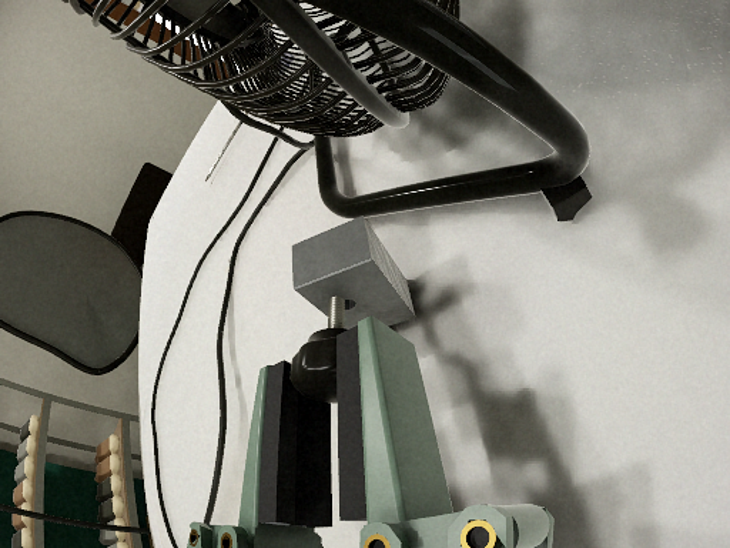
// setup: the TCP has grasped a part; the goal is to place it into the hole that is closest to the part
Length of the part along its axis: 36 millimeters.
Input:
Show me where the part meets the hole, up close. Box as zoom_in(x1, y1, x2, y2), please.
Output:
zoom_in(260, 240, 410, 390)
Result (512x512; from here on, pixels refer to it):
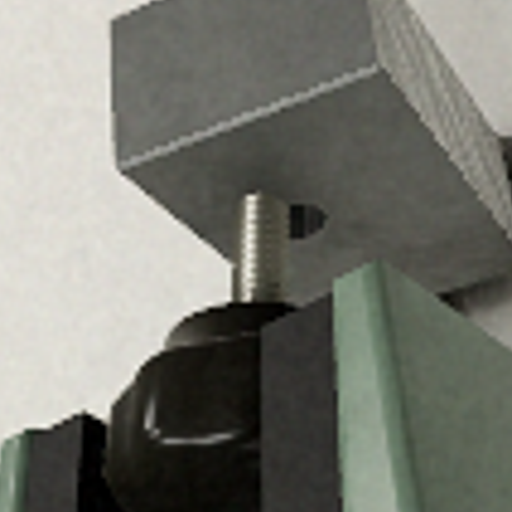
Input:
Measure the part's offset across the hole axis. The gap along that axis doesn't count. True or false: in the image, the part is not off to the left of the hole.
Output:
False
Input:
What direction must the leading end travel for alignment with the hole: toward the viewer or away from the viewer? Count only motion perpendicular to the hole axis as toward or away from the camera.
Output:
away
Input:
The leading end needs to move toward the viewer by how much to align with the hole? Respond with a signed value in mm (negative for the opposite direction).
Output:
-6.1
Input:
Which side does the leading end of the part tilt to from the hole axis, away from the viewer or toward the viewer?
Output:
away
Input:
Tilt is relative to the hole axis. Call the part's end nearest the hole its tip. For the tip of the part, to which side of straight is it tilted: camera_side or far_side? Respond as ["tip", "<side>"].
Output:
["tip", "far_side"]
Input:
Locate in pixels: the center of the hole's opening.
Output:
(292, 223)
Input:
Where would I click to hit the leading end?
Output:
(261, 211)
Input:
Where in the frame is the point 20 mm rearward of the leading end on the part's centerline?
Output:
(257, 378)
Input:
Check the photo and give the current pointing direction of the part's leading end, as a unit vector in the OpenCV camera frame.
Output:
[-0.03, -0.73, 0.68]
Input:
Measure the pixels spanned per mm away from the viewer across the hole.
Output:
4.6
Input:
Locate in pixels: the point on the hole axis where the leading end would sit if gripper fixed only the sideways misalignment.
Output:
(293, 236)
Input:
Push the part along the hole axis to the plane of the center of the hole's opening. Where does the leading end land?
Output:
(259, 197)
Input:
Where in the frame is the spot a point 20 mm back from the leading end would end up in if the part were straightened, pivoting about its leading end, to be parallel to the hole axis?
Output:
(283, 390)
